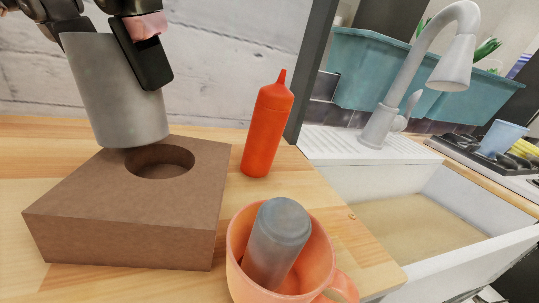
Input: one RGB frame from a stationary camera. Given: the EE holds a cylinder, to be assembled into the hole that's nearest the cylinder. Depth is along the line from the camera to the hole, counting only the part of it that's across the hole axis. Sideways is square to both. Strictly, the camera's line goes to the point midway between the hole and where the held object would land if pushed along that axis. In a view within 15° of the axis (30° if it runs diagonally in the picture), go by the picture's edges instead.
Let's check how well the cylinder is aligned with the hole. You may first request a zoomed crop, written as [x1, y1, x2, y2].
[0, 0, 260, 260]
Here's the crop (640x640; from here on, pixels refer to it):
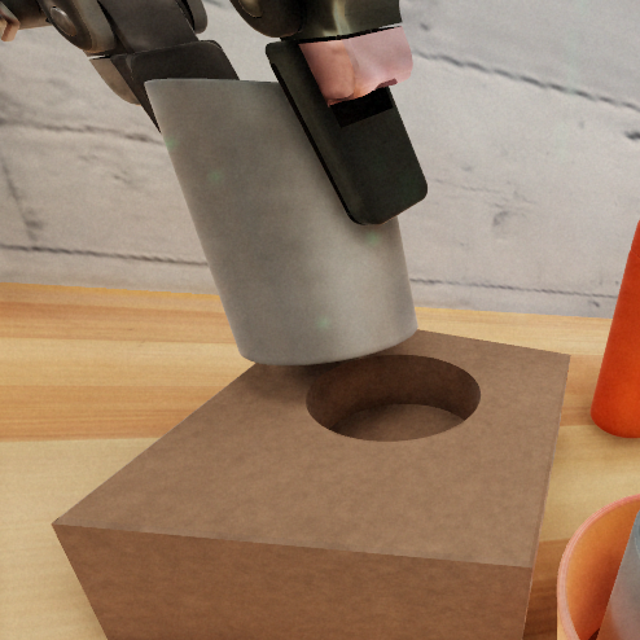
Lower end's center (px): (335, 336)
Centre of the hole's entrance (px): (399, 392)
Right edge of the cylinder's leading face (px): (418, 325)
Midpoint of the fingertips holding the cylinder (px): (326, 212)
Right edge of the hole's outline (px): (479, 387)
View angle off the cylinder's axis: 73°
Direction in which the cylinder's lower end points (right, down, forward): [-0.01, 0.92, 0.40]
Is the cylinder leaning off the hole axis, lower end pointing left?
No
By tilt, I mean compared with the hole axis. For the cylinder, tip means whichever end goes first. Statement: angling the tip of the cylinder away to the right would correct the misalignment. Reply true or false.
false
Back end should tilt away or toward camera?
toward
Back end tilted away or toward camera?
away
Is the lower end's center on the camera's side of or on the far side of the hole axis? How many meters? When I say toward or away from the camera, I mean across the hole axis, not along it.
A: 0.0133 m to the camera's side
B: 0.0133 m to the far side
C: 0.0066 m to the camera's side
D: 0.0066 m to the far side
B
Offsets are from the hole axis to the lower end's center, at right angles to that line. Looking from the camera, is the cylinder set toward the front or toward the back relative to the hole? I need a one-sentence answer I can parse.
It is set toward the back.
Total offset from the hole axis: 0.0201 m
